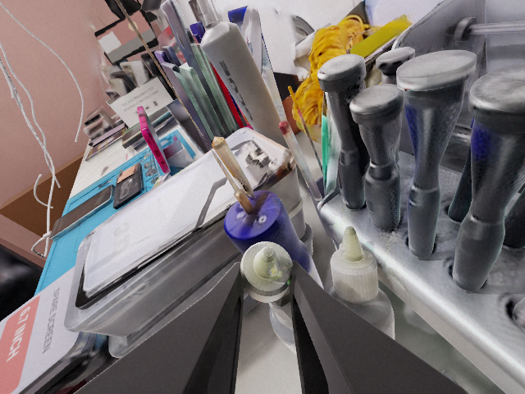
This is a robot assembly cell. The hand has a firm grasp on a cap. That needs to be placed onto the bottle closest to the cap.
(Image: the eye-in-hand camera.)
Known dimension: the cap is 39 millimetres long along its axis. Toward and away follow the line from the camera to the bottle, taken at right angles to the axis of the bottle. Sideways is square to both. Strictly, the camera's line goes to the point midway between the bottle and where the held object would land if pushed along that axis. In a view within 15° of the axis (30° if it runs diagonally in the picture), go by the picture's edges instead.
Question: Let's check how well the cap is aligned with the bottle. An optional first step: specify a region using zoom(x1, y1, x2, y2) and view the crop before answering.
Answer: zoom(160, 190, 320, 350)
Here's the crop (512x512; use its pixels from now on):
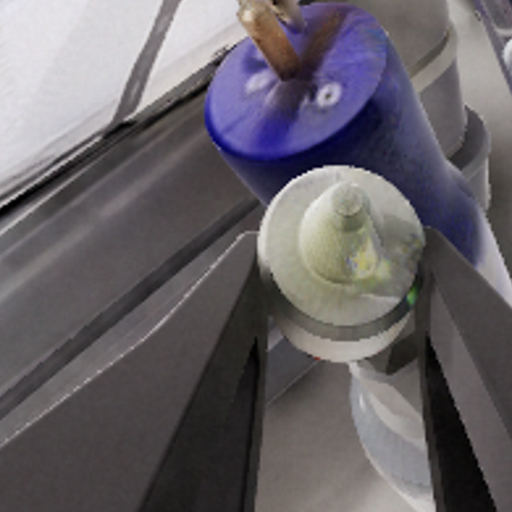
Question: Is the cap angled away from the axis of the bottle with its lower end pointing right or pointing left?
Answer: Left
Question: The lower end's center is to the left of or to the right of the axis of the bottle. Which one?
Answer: Left
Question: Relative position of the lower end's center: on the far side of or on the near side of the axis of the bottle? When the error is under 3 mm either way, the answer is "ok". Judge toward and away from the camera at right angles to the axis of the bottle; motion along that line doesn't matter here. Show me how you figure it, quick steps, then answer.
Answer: Lower end at (337, 284), bottle at (387, 328)
Gap along the axis ≈ 16.0 mm
Pushed straight on, it lands at (375, 327)
Its miss has a component of 8.9 px to the far side
Scale that way ≈ 5.48 px/mm
Offset = 8.9 / 5.48 = 1.6 mm
So: ok
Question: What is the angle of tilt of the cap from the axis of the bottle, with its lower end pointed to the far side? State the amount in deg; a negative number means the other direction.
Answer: 25
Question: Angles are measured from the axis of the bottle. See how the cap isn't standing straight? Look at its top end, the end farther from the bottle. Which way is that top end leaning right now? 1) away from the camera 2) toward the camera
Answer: 2
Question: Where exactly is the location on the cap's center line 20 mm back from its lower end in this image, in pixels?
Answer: (338, 245)
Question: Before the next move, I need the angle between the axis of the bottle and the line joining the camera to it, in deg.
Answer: 31
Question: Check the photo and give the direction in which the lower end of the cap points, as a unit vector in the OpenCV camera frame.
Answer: [0.00, 0.54, 0.84]
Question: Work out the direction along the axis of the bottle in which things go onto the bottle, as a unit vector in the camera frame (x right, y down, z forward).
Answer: [0.40, 0.66, 0.63]
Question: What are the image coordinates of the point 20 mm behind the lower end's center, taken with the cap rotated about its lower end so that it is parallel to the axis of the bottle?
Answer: (280, 218)
